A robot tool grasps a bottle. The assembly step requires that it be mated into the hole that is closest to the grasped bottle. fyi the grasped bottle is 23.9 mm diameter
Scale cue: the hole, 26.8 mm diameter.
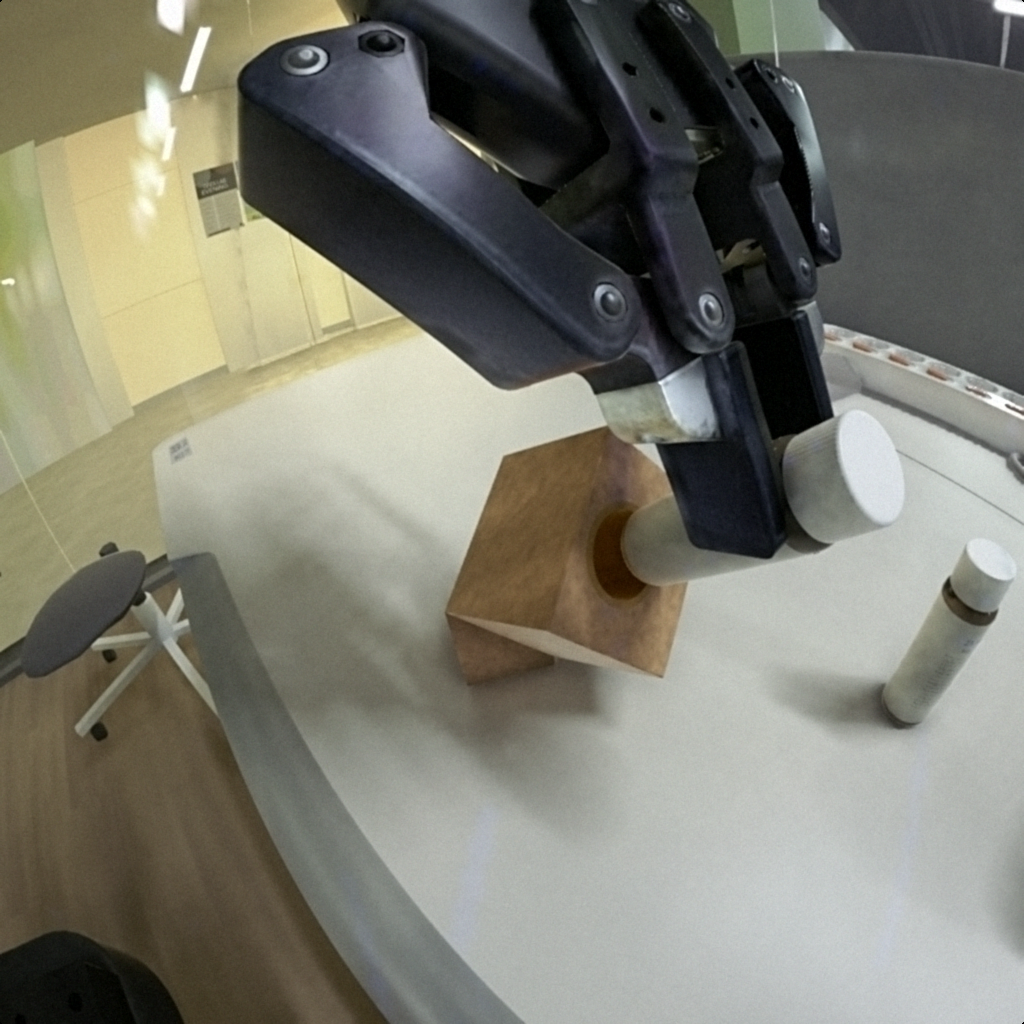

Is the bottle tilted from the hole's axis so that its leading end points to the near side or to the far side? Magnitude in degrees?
far side, 20°

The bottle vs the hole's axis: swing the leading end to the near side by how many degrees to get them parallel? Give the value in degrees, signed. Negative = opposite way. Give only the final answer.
+20

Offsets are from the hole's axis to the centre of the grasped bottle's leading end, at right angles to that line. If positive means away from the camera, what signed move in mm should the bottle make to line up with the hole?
-6 mm

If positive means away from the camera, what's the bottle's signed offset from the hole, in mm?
+6 mm

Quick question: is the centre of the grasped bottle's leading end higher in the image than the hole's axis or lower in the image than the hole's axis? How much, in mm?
higher, 2 mm
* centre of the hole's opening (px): (625, 554)
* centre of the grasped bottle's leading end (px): (654, 546)
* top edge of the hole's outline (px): (623, 509)
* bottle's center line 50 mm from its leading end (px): (771, 505)
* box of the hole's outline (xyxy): [592, 509, 653, 600]
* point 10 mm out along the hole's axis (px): (651, 554)
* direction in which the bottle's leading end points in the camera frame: [-0.26, 0.23, 0.94]
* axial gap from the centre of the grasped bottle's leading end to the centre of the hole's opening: 6 mm
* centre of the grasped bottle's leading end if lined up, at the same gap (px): (641, 554)
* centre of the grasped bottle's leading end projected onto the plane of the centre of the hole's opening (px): (638, 547)
